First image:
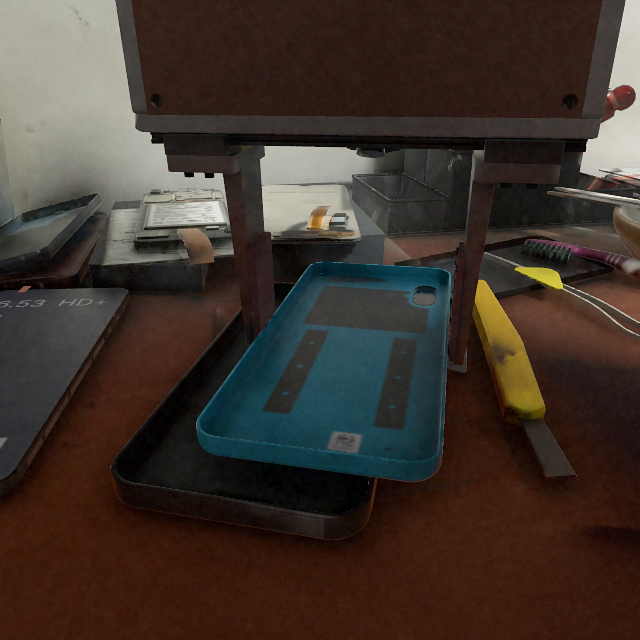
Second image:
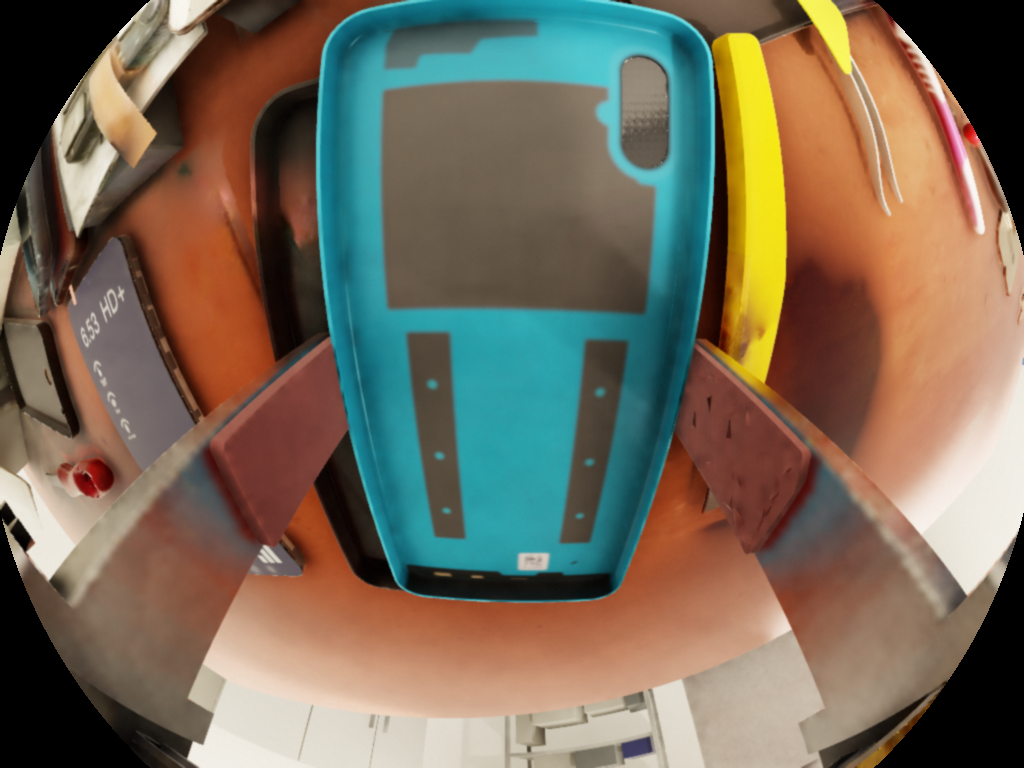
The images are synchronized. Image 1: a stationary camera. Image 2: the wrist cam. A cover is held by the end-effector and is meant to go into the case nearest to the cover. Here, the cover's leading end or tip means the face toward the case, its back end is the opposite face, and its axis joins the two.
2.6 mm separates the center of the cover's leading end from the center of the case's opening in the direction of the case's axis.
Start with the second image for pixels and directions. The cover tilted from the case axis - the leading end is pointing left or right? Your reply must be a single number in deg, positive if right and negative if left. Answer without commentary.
1.0
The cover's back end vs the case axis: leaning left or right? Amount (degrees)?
1.0° left
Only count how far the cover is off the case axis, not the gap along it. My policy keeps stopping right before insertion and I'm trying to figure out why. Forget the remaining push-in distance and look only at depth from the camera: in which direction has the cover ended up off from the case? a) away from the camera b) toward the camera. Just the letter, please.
b
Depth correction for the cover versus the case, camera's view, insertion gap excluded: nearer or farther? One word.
farther
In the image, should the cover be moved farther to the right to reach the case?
No
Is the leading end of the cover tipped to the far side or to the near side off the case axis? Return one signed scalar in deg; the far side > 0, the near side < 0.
-0.4
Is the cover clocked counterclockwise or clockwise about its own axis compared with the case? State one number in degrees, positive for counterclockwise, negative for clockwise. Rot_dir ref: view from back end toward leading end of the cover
-0.8
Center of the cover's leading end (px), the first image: (354, 346)
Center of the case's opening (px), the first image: (297, 359)
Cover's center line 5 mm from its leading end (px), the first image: (354, 335)
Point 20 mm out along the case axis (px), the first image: (296, 315)
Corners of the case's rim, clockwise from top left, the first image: (265, 281), (406, 292), (362, 518), (102, 477)
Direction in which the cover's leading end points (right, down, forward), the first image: [0.02, 0.91, 0.42]
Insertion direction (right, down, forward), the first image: [0.00, 0.91, 0.42]
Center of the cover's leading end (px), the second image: (511, 374)
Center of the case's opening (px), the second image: (422, 412)
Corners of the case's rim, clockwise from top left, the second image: (255, 103), (592, 61), (554, 593), (360, 584)
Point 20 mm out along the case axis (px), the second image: (402, 460)
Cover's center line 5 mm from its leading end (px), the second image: (511, 384)
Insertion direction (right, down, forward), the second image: [-0.01, -0.43, 0.90]
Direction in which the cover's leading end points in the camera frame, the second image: [0.01, -0.43, 0.90]
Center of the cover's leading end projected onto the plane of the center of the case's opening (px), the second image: (511, 370)
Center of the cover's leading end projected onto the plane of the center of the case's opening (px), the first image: (354, 351)
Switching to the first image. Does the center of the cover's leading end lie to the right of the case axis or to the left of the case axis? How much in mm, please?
24.3 mm right
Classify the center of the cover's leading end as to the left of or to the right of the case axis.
Right
